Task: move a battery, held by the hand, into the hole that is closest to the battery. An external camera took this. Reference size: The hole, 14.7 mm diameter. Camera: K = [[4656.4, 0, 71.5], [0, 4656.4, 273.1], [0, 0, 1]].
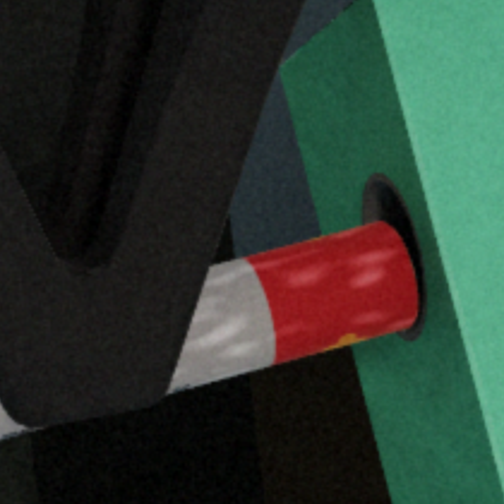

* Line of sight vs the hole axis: 71°
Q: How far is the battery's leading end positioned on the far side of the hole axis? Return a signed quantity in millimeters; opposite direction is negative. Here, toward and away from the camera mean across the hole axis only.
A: -5.2
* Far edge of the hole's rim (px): (369, 262)
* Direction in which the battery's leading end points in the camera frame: [0.94, -0.25, 0.23]
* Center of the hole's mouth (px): (393, 257)
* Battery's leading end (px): (409, 270)
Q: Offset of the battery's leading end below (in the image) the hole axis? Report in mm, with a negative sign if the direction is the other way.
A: 1.5
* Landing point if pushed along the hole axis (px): (414, 269)
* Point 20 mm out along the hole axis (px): (195, 300)
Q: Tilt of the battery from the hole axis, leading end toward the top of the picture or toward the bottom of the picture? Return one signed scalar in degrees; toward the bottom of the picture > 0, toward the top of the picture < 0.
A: -3
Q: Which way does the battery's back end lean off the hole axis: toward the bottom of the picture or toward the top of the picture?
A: Down
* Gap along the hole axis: 0.5 mm
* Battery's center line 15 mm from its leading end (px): (260, 310)
